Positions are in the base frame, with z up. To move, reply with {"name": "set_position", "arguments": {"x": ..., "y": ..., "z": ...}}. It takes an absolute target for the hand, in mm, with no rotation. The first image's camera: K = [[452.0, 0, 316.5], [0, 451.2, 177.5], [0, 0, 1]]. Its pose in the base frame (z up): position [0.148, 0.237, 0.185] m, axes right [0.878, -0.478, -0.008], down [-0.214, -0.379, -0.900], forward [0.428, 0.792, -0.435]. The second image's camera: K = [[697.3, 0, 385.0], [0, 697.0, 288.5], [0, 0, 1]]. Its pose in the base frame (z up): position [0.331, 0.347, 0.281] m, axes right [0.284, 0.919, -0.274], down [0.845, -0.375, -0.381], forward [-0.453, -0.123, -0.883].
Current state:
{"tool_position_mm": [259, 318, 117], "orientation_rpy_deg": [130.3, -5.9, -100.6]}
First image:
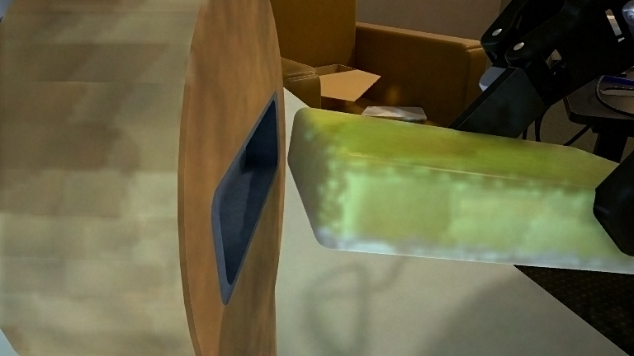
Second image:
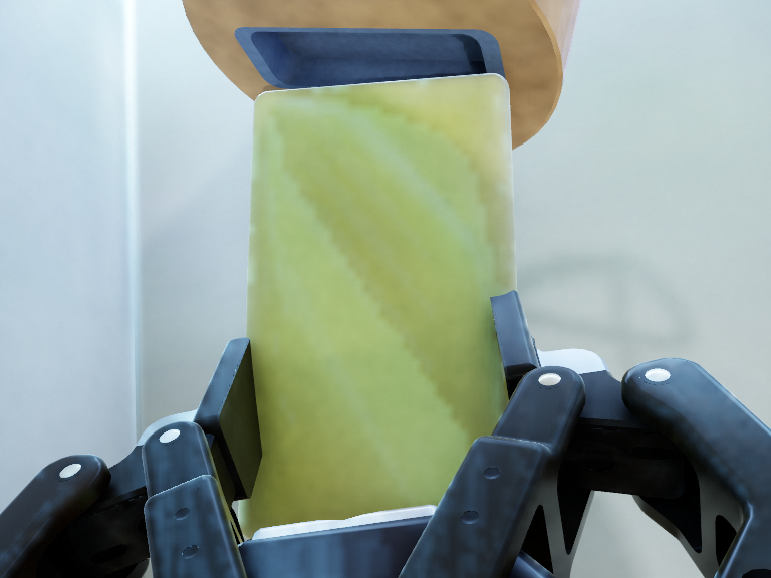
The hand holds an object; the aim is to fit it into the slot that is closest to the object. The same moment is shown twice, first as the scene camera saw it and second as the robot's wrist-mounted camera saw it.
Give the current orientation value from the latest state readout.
[130.3, -5.9, -100.6]
